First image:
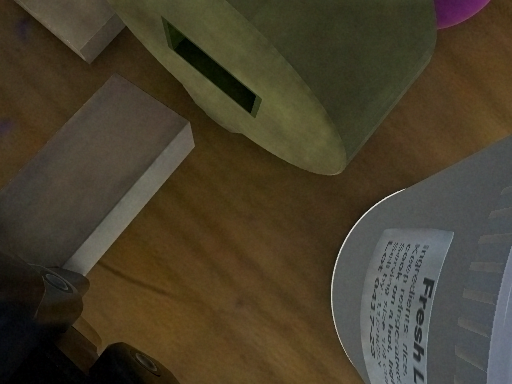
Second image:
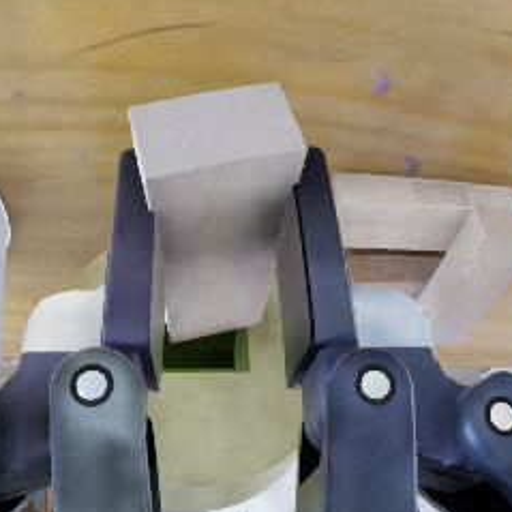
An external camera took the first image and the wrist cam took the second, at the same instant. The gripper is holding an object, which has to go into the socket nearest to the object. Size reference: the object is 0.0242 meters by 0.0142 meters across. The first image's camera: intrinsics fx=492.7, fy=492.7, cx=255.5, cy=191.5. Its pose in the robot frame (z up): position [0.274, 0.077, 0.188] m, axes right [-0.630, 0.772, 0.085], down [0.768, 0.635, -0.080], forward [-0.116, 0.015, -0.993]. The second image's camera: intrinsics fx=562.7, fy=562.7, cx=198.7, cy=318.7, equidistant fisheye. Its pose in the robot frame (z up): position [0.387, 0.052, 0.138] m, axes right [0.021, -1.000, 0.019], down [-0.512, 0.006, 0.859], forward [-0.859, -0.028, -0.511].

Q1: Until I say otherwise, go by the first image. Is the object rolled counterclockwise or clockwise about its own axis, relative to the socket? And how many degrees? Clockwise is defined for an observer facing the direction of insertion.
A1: 12.4° counterclockwise
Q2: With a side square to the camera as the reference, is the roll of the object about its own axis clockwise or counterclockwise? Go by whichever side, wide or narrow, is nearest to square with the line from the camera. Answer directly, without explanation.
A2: counterclockwise
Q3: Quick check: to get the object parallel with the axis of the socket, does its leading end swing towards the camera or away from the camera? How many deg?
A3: 10.8° towards
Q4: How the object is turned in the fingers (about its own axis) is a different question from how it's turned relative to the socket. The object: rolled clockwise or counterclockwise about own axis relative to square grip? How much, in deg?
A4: 12.9° counterclockwise
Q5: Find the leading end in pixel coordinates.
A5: (156, 110)
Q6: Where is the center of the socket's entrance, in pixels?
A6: (211, 71)
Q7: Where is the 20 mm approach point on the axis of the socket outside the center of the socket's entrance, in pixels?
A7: (163, 127)
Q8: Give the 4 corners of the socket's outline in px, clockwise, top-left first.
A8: (166, 21), (256, 95), (250, 113), (173, 49)
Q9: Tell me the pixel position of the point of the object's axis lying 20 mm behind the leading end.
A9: (106, 166)
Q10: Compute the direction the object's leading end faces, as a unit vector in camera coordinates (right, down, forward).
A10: [0.58, -0.76, 0.30]
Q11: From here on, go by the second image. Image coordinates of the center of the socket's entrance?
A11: (193, 339)
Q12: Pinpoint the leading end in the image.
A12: (209, 309)
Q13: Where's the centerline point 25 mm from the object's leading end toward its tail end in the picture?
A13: (210, 270)
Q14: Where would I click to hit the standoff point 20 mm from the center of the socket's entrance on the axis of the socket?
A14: (194, 303)
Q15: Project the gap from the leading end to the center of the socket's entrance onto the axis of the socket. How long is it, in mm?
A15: 17.6 mm
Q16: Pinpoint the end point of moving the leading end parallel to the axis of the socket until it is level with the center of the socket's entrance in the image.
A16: (207, 340)
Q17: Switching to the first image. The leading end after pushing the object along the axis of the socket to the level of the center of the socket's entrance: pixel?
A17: (199, 60)
